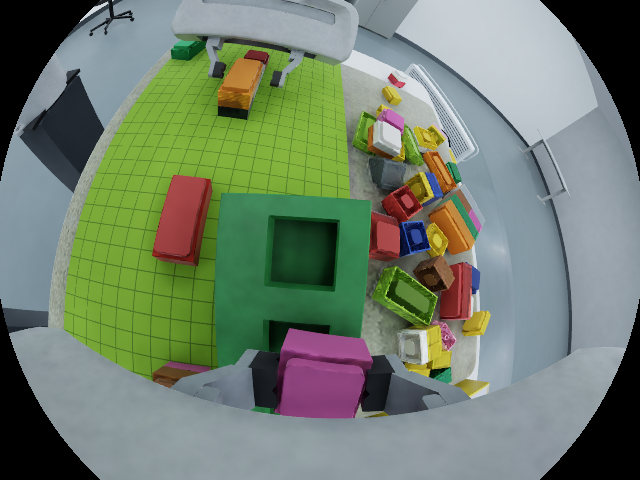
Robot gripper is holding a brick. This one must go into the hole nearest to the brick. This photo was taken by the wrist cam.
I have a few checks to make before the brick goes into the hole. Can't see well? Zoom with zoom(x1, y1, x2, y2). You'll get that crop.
zoom(200, 260, 420, 480)
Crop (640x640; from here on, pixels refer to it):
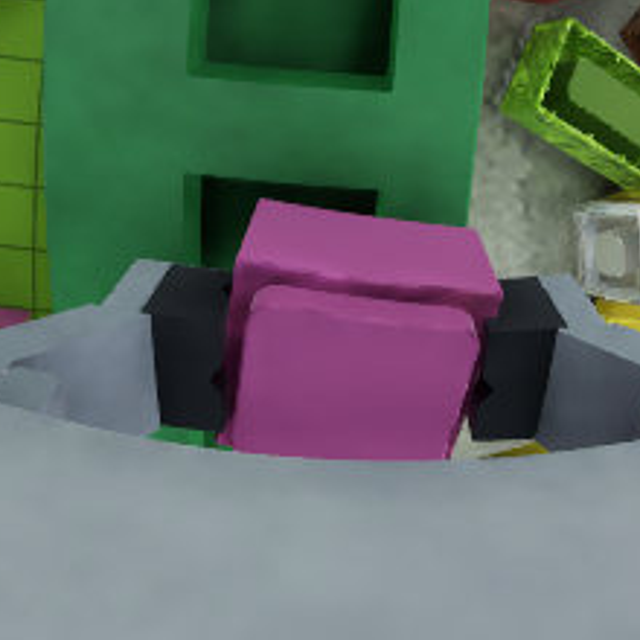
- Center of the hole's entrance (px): (278, 271)
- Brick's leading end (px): (351, 306)
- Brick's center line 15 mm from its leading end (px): (350, 364)
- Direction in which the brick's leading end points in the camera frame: [0.01, 0.00, 1.00]
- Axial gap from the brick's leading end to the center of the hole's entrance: 11.0 mm
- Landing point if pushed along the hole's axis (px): (351, 274)
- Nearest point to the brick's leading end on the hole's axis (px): (271, 303)

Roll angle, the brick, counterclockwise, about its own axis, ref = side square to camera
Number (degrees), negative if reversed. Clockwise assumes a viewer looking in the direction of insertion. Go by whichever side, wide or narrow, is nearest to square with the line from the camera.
-8

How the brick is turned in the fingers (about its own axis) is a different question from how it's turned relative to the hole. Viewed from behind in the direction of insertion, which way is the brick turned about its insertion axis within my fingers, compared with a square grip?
Clockwise

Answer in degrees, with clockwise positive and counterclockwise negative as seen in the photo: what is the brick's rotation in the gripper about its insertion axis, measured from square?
+7°

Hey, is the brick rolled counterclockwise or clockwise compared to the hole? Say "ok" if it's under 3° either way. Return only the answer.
Clockwise

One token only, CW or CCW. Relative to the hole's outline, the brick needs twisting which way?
CCW

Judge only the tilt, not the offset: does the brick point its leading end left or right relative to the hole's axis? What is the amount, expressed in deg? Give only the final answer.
1° right

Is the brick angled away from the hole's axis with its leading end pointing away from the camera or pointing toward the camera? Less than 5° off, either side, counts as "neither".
neither
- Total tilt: 2°
